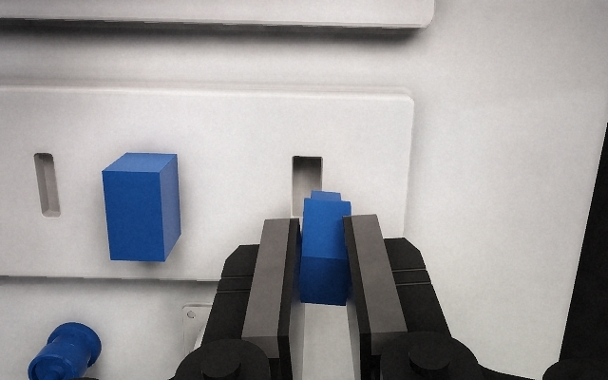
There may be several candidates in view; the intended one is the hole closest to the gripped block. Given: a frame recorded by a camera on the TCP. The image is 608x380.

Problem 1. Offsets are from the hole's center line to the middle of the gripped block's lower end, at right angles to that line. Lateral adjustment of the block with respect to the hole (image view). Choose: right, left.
Left
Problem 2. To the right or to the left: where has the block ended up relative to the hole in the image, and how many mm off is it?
To the right, 4 mm
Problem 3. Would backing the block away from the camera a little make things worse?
Yes
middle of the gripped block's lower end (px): (322, 228)
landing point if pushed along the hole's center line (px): (321, 213)
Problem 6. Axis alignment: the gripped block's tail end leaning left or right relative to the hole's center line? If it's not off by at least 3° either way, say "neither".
neither
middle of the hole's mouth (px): (306, 194)
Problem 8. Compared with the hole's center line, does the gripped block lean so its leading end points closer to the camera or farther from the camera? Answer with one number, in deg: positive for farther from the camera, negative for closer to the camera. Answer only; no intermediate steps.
0
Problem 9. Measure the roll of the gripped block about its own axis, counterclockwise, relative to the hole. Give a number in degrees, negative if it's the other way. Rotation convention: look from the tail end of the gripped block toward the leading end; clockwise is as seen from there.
-4
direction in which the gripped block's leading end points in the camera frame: [0.02, -0.31, 0.95]
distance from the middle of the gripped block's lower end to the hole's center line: 6 mm
